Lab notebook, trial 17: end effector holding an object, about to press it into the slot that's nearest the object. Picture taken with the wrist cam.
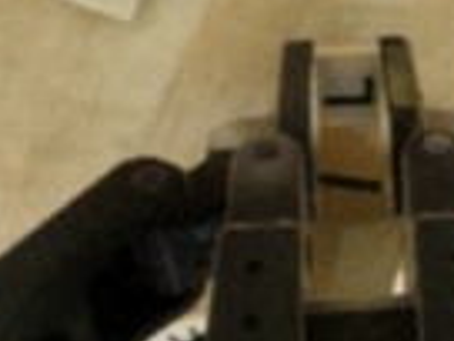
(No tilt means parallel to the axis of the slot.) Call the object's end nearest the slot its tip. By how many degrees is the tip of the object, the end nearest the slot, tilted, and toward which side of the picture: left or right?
12° to the right

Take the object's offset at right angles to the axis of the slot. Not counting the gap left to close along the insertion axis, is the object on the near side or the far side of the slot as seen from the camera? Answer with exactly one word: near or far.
far

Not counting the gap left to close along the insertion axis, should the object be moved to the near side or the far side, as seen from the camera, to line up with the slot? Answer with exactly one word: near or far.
near

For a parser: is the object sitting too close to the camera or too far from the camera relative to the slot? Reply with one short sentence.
It is too far from the camera.

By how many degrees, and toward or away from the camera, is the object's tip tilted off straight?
8 degrees, away from the camera.

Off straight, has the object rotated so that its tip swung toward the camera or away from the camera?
Away from the camera
